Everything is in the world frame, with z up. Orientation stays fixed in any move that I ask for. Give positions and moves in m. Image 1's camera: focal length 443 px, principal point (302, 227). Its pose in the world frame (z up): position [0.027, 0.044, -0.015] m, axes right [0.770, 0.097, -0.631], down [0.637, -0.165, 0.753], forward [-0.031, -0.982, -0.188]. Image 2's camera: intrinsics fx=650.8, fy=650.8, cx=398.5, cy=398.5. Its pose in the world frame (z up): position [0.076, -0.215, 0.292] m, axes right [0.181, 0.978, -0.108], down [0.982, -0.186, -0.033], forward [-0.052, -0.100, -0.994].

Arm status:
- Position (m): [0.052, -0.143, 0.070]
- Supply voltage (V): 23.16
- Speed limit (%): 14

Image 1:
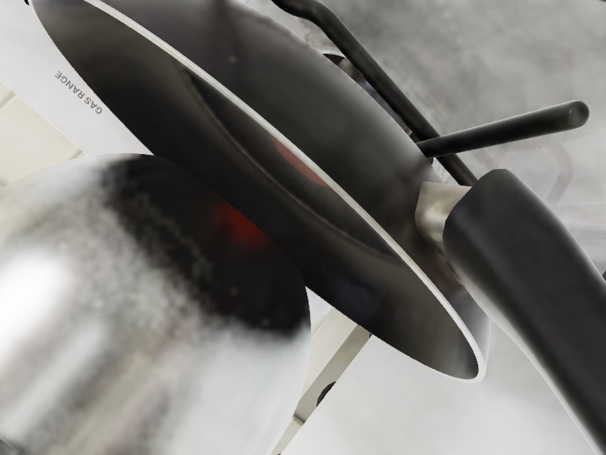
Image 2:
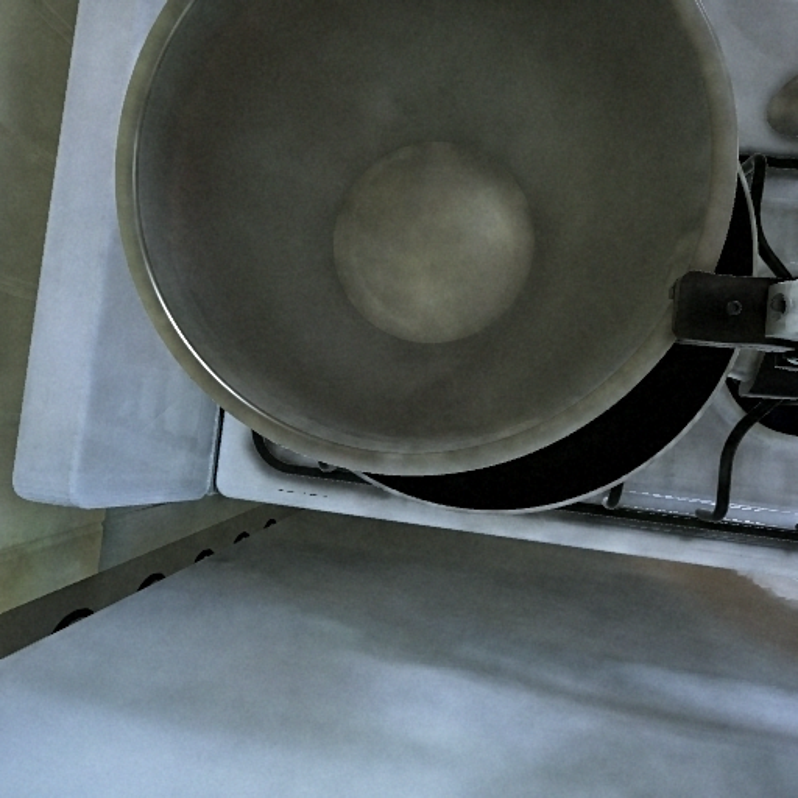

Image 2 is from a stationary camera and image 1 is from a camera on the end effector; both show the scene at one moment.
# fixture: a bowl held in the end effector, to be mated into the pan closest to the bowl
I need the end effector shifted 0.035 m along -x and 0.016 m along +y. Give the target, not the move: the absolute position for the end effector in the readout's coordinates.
[0.017, -0.127, 0.070]

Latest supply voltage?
23.16 V
